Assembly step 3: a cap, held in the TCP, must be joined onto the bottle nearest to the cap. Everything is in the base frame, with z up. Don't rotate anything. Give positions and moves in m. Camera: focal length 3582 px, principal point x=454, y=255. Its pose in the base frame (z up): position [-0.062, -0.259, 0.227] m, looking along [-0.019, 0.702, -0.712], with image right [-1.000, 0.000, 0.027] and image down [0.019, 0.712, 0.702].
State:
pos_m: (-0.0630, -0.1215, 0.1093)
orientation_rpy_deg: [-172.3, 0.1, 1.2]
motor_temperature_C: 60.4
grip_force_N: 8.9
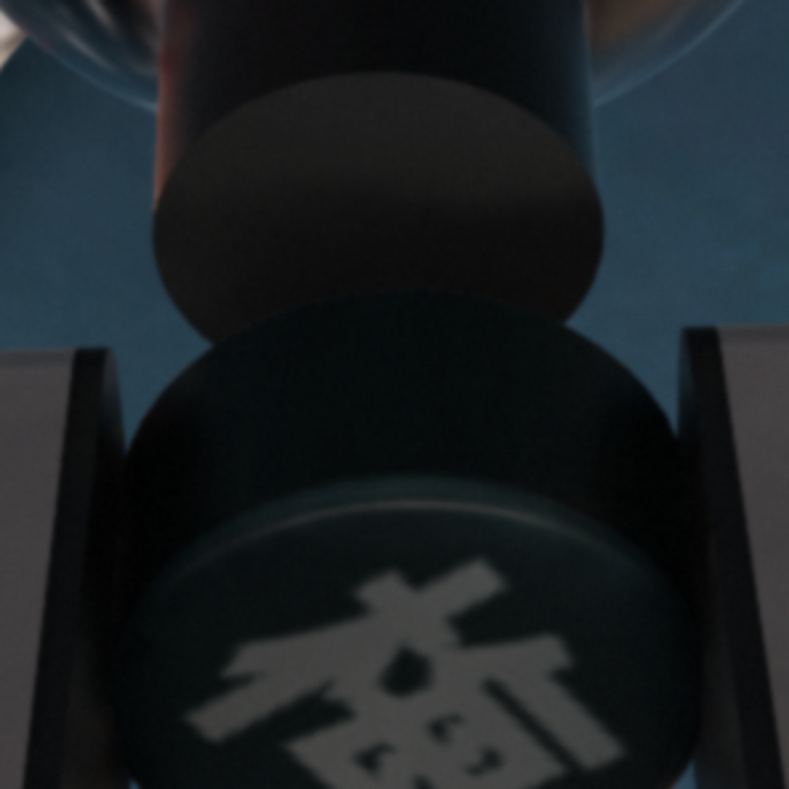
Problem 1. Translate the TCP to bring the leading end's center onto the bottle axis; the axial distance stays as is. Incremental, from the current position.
(0.0010, -0.0074, 0.0000)
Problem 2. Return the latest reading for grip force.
8.9 N
